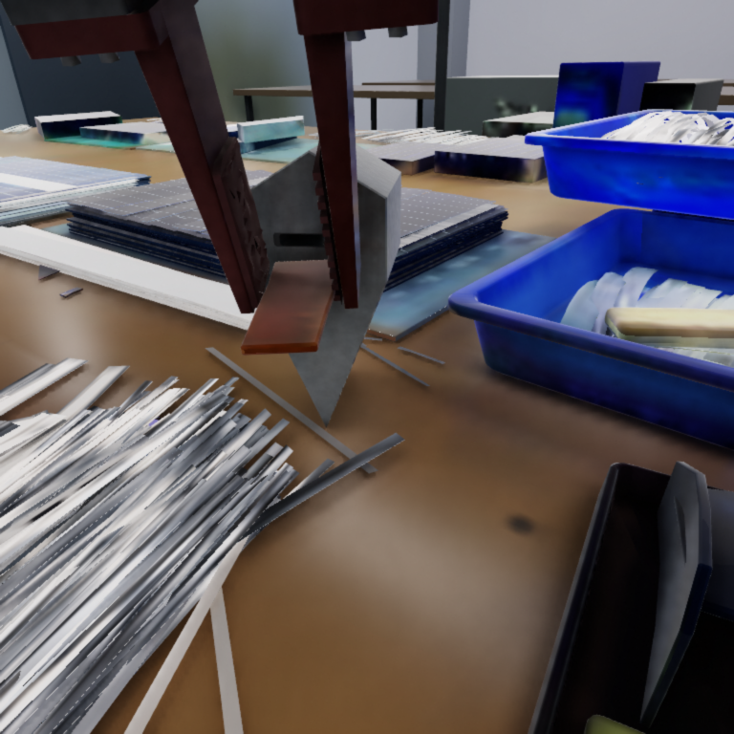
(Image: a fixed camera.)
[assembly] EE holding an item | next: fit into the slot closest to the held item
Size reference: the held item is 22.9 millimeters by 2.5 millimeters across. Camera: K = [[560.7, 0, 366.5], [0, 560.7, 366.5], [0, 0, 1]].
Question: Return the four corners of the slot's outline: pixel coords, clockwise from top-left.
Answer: (279, 233), (349, 235), (349, 246), (280, 245)
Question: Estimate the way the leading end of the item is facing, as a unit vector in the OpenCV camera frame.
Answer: [0.02, -0.48, 0.88]
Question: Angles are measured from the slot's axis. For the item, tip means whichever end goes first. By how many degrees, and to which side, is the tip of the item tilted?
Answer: 7° to the left
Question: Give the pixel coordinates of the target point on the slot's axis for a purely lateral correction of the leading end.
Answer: (309, 245)
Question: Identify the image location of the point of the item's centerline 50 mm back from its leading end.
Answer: (287, 324)
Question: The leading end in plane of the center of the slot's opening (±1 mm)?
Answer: no
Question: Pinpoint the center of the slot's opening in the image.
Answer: (314, 240)
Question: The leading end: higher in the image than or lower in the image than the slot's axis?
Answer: lower
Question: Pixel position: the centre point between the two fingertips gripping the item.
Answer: (302, 285)
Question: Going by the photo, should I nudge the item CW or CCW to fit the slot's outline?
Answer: Nudge it 2° CW.
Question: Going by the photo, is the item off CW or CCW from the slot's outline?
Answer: It's off 2° CCW.
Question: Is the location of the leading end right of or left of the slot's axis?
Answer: left
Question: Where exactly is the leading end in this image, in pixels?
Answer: (308, 263)
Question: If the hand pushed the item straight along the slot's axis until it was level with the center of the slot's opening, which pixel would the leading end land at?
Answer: (313, 257)
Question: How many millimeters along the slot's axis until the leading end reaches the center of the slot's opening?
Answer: 7 mm
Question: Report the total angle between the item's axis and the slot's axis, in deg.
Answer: 7°
